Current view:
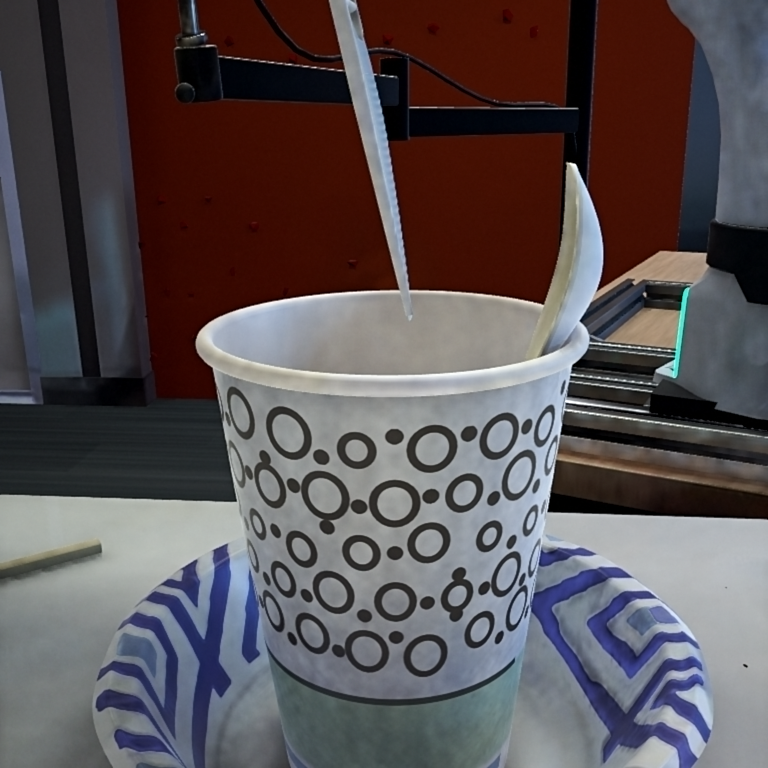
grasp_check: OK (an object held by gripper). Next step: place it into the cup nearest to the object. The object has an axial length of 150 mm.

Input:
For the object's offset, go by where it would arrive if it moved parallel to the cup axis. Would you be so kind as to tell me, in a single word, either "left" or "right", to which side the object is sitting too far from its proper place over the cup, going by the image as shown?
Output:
right

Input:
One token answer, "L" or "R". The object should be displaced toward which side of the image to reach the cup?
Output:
L

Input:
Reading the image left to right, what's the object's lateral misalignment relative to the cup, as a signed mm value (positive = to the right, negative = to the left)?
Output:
+5 mm

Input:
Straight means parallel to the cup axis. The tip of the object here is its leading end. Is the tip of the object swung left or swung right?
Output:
It's swung right.
